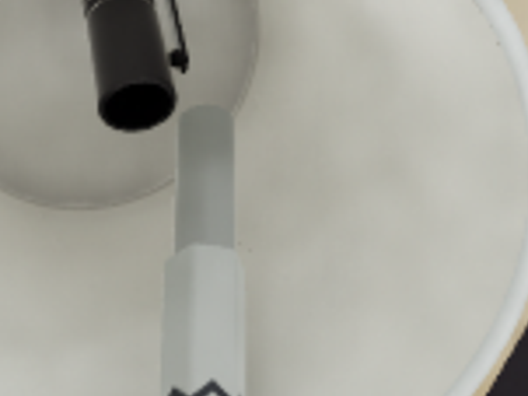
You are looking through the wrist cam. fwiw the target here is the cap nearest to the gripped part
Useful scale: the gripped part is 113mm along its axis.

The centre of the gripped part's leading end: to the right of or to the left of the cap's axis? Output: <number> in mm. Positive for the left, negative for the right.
-9.5
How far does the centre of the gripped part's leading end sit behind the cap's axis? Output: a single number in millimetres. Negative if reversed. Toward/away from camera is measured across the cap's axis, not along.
+0.6
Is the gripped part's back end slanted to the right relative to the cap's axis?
No
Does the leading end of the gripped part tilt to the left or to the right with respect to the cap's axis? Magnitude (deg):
10° right
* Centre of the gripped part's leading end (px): (206, 124)
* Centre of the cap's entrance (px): (138, 105)
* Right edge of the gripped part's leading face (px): (235, 121)
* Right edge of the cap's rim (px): (171, 98)
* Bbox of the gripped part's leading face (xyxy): [176, 104, 235, 143]
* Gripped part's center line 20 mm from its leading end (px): (204, 229)
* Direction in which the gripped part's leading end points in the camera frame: [-0.08, -0.65, 0.76]
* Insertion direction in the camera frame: [-0.26, -0.64, 0.72]
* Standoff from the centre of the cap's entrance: 6.2 mm
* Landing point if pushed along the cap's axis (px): (199, 94)
